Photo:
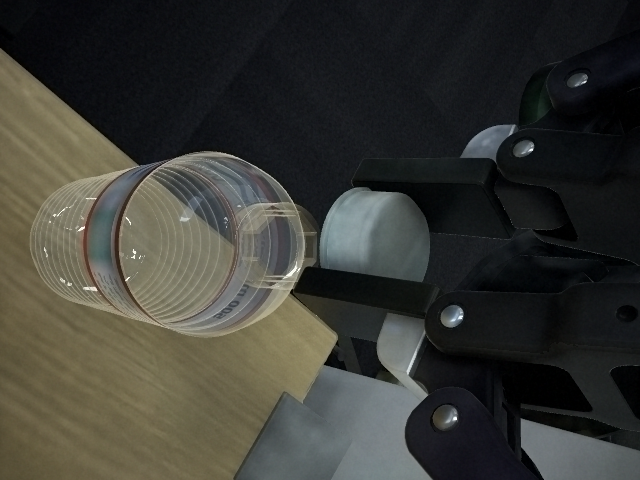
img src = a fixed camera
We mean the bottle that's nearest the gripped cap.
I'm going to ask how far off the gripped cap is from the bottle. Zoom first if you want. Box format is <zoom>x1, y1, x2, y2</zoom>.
<zoom>220, 140, 470, 390</zoom>
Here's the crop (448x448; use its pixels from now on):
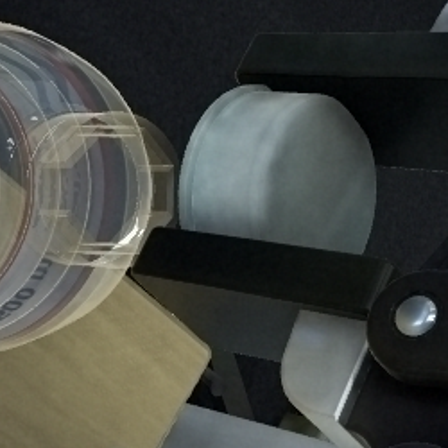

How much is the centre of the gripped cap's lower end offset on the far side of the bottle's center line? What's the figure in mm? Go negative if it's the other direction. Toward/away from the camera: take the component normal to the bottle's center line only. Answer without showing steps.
-1

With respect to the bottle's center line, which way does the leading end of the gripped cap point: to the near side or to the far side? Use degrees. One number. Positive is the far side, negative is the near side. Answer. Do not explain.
-11

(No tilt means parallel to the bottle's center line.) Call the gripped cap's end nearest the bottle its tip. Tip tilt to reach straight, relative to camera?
11° away from the camera.

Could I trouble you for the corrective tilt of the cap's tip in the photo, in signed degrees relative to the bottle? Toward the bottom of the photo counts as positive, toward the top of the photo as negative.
+3°

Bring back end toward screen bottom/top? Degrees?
Toward screen top, 3°
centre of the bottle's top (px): (121,190)
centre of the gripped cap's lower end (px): (249,191)
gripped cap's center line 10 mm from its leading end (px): (308,196)
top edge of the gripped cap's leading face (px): (256,84)
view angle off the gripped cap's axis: 51°
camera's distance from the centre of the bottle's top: 19.0 cm
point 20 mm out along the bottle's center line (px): (195,191)
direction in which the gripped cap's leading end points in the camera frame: [-0.73, -0.06, 0.68]
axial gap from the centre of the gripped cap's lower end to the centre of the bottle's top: 33 mm
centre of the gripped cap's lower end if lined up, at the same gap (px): (252,193)
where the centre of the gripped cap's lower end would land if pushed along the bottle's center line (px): (118,188)
